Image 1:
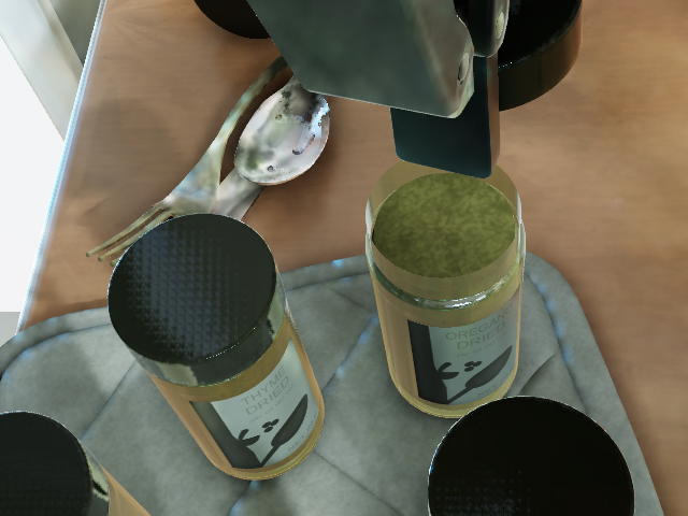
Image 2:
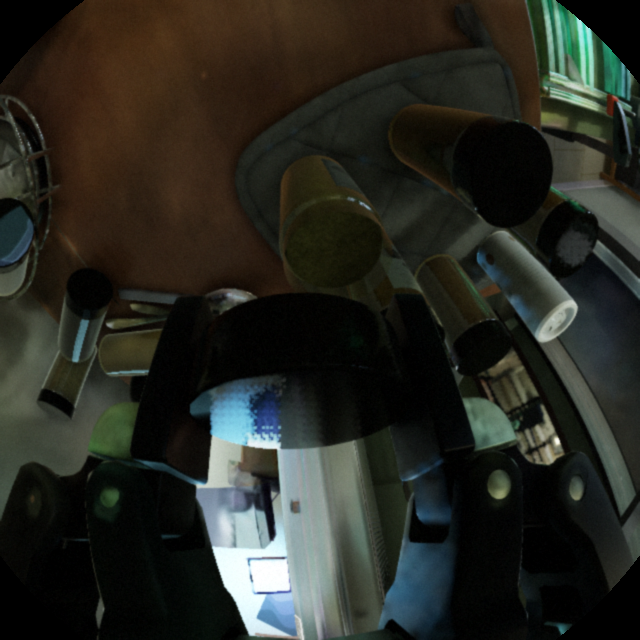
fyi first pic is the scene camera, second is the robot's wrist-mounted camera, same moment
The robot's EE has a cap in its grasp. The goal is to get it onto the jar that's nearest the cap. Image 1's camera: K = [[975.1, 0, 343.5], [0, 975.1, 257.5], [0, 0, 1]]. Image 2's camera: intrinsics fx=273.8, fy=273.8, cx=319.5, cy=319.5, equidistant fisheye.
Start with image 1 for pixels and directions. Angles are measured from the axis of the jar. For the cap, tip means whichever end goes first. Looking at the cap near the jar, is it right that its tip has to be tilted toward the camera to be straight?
No
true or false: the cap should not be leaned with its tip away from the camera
false
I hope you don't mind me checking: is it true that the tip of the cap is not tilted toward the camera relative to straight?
No
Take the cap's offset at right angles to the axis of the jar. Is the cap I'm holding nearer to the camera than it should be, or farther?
It's farther than it should be.
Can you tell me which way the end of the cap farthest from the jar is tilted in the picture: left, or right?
Left
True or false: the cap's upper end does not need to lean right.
false
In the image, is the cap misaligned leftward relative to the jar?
No
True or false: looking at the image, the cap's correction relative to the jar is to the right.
False
